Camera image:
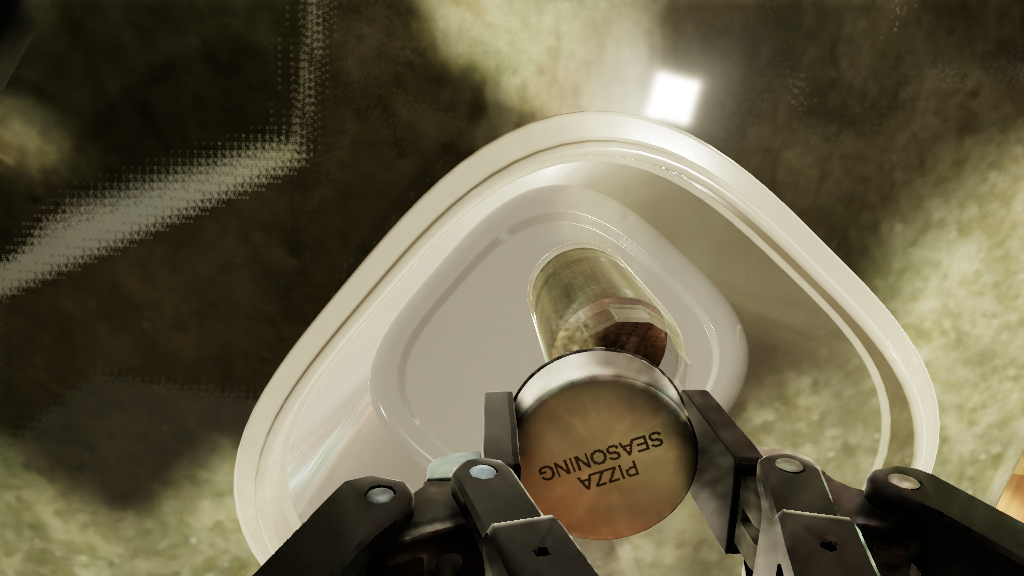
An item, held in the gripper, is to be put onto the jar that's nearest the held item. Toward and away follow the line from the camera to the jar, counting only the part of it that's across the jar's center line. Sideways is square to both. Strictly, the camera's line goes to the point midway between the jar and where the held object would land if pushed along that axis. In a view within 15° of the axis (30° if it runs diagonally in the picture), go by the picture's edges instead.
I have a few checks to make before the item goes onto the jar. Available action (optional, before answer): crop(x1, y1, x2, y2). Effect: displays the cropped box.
crop(380, 146, 810, 576)
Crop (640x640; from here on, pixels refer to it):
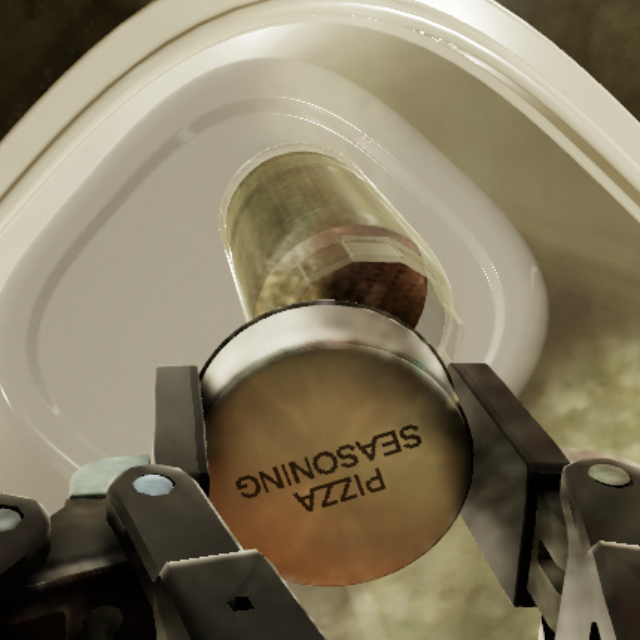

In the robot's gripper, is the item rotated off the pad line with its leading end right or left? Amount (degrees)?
Right, 3.8 deg

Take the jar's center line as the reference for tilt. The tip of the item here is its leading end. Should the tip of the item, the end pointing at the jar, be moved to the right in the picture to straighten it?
No

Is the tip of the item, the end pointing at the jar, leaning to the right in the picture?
Yes

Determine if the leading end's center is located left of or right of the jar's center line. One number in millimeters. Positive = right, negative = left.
-13.1

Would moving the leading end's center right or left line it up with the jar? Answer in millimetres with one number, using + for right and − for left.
13.1

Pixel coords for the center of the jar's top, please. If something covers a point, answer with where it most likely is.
[368, 346]

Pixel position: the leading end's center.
[321, 422]

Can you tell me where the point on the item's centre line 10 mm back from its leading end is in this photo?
[329, 454]

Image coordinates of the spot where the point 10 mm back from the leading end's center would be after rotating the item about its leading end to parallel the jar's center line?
[334, 454]

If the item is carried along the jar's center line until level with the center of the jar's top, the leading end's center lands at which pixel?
[298, 362]
